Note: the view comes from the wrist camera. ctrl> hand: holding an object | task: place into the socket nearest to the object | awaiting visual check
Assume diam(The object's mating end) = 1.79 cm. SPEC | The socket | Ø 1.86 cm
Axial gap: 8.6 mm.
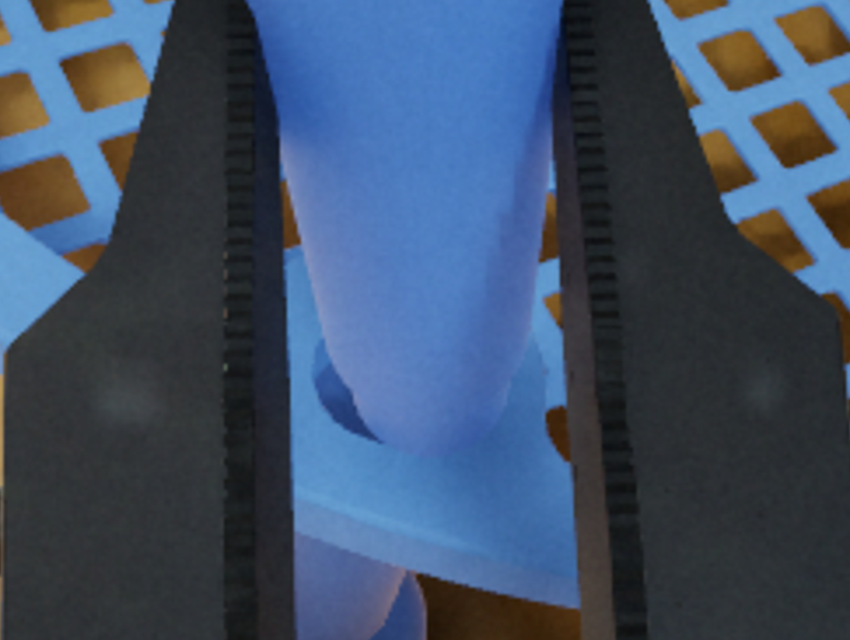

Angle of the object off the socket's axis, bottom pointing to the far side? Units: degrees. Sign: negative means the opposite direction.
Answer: 11.1
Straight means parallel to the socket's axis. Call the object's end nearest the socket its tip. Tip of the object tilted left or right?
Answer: Right
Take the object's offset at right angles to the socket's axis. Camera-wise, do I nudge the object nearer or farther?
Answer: farther
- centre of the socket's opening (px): (389, 372)
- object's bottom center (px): (430, 383)
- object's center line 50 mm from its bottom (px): (420, 198)
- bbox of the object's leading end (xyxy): [352, 310, 508, 459]
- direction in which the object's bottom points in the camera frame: [0.01, 0.40, 0.92]
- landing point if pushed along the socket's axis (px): (419, 416)
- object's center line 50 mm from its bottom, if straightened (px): (520, 126)
